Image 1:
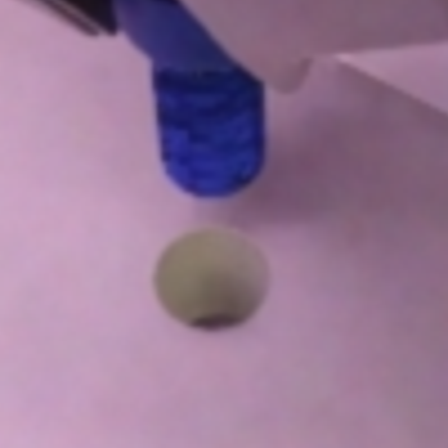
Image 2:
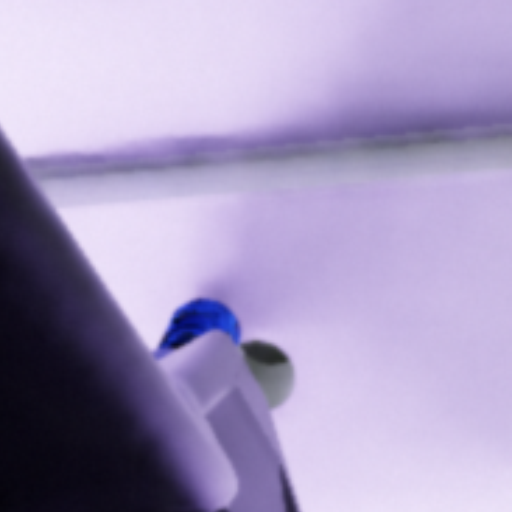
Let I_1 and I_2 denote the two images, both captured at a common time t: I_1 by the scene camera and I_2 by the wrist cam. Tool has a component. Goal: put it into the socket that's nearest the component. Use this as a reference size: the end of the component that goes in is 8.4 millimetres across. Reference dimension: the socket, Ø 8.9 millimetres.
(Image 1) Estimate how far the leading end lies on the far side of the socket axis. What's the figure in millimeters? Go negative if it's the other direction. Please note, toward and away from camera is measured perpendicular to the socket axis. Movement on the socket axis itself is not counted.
9.0
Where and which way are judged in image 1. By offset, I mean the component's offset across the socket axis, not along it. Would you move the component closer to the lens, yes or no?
Yes
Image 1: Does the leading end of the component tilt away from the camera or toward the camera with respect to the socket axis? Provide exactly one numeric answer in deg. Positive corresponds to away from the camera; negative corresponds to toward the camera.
0
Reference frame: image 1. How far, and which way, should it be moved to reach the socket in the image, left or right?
0.7 mm left
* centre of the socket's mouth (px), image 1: (212, 277)
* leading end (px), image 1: (213, 152)
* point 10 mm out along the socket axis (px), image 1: (208, 210)
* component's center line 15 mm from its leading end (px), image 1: (205, 41)
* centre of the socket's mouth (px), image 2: (257, 376)
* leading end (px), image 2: (205, 330)
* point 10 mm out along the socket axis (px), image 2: (246, 412)
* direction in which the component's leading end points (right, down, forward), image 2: [0.19, -0.39, 0.90]
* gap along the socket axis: 3.7 mm
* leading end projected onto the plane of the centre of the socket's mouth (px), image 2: (210, 318)
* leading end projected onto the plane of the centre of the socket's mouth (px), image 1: (214, 177)
